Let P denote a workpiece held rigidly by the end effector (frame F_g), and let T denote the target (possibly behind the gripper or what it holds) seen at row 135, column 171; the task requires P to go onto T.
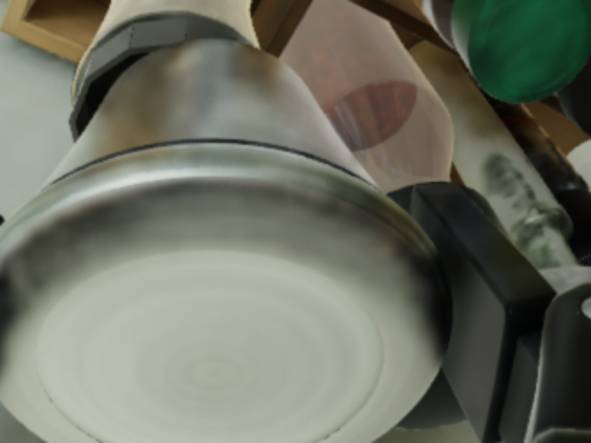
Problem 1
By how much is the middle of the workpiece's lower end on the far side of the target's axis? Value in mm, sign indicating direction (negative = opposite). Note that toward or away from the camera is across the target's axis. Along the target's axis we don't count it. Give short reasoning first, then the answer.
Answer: Leading end at (209, 145), target at (171, 135)
Gap along the axis ≈ 3.4 mm
Pushed straight on, it lands at (209, 136)
Its miss has a component of 0.4 px away from the camera
Scale that way ≈ 3.89 px/mm
Offset = 0.4 / 3.89 = 0.1 mm
Answer: 0.1
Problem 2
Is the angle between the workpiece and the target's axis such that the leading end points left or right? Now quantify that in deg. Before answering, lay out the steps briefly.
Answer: Leading end at (209, 145)
50 mm back along its center line: (209, 319)
If it were straight, that would be at (213, 338)
The difference has a component of 4.6 px left
At about 6.94 px/mm, that's 4.6 / 6.94 = 0.7 mm
Its tail end leans asin(0.7 / 50) = 1° that way, so its leading end points right
Answer: 1° right
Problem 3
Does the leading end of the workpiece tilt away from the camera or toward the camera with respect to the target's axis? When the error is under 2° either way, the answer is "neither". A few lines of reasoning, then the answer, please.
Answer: Leading end at (209, 145)
50 mm back along its center line: (209, 319)
If it were straight, that would be at (213, 338)
The difference has a component of 18.1 px toward the camera
At about 4.2 px/mm, that's 18.1 / 4.2 = 4.3 mm
Its tail end leans asin(4.3 / 50) = 5° that way, so its leading end points away from the camera
Answer: Away
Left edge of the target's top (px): (69, 132)
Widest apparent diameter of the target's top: 203 px
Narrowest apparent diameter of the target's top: 168 px
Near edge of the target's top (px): (171, 42)
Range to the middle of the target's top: 13.4 cm
